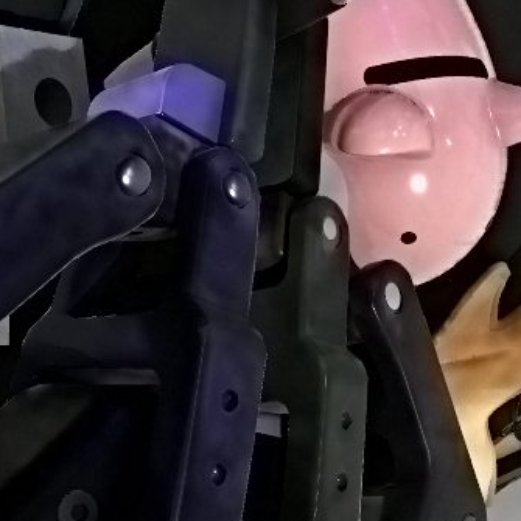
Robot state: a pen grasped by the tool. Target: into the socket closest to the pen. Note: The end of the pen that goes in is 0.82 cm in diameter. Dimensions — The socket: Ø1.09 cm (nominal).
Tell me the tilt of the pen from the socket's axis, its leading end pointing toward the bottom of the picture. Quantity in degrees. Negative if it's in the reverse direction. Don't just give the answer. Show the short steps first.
Leading end at (110, 85)
10 mm back along its center line: (144, 70)
If it were straight, that would be at (146, 74)
The difference has a component of 4.3 px toward the top of the picture
At about 5.01 px/mm, that's 4.3 / 5.01 = 0.9 mm
Its rear end leans asin(0.9 / 10) = 5° that way, so its leading end points toward the bottom of the picture
=> 5

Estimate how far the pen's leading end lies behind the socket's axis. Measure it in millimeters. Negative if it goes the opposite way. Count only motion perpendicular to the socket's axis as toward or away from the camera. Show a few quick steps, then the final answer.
Leading end at (110, 85), socket at (53, 102)
Gap along the axis ≈ 14.6 mm
Pushed straight in, it lands at (61, 100)
Its miss has a component of 7.7 px away from the viewer
Scale that way ≈ 3.28 px/mm
Offset = 7.7 / 3.28 = 2.3 mm
=> 2.3
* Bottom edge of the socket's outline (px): (61, 126)
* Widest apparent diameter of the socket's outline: 51 px
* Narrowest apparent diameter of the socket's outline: 36 px
